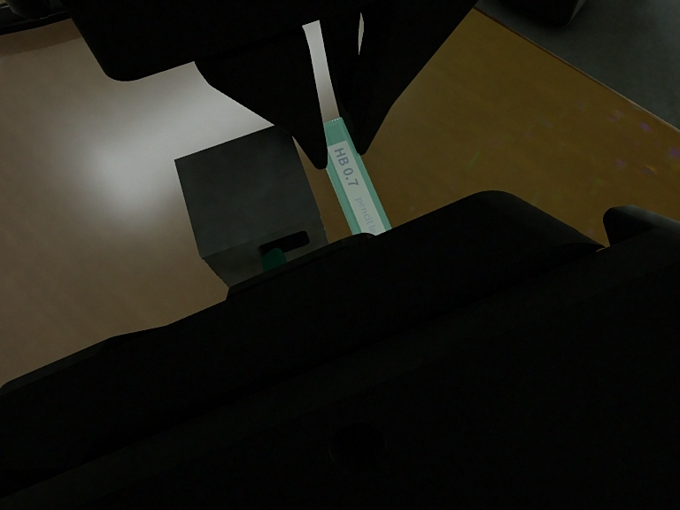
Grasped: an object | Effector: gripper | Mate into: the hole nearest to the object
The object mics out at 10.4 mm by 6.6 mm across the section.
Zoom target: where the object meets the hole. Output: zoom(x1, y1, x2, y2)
zoom(200, 190, 340, 330)
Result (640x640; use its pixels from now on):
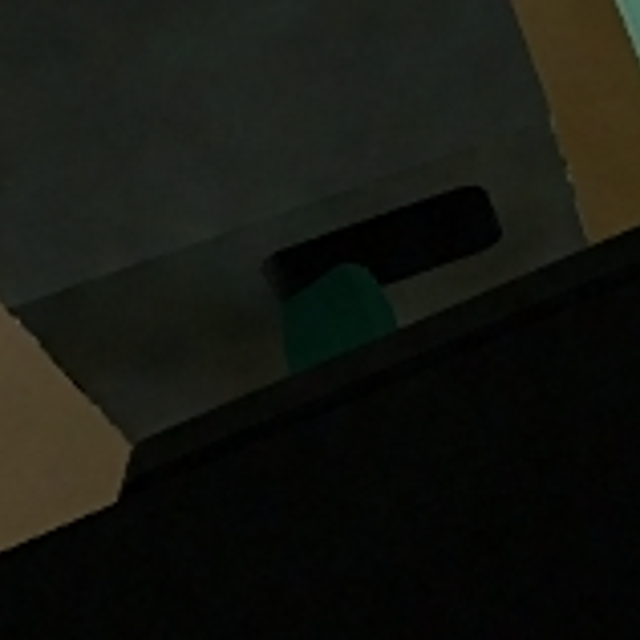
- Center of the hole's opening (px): (383, 251)
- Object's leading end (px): (324, 286)
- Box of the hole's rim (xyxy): [253, 179, 506, 319]
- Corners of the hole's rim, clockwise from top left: (253, 259), (482, 179), (506, 242), (290, 319)
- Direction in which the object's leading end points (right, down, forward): [-0.32, -0.87, 0.38]
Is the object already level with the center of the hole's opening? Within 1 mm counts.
Yes
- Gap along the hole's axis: 0.3 mm
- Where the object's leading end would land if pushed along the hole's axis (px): (322, 281)
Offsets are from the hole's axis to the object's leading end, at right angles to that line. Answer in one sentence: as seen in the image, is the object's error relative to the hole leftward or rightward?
Its error is leftward.
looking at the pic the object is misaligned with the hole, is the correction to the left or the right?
to the right
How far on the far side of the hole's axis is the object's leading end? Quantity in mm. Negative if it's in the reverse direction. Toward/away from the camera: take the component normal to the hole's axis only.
1.5
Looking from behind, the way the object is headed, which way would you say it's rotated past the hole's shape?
Counterclockwise.
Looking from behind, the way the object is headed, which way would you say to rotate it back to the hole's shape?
Clockwise.
